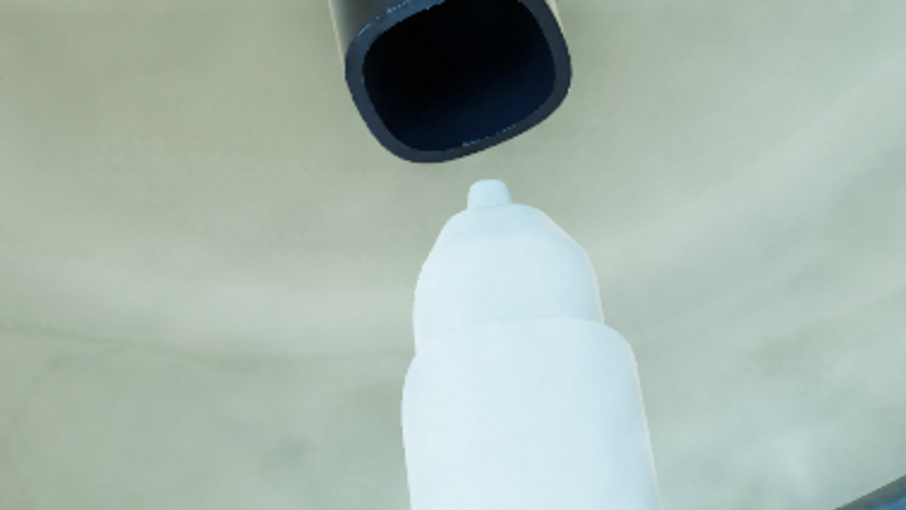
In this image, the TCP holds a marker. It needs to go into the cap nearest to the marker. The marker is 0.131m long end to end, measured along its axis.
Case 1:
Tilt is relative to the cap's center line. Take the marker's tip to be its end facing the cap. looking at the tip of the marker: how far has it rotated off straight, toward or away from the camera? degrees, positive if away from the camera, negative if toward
+2°
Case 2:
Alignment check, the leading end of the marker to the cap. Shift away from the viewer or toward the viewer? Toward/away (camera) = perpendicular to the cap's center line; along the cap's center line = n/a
toward
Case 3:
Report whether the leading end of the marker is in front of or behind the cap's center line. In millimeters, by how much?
8.3 mm behind
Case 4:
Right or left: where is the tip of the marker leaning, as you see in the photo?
right
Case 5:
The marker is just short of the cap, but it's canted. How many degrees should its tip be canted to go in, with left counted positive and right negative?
+4°
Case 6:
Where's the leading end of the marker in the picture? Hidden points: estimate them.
(487, 189)
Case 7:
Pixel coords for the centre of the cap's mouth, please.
(459, 73)
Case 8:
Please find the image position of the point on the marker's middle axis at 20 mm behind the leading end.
(511, 356)
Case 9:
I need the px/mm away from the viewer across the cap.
9.4
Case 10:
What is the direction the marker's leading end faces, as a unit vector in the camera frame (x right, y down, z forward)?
[-0.03, -0.78, 0.62]
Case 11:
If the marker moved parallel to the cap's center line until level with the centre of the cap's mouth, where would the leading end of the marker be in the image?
(475, 147)
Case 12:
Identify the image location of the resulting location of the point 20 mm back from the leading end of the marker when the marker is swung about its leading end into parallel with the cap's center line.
(532, 358)
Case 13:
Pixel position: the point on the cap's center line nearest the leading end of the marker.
(470, 115)
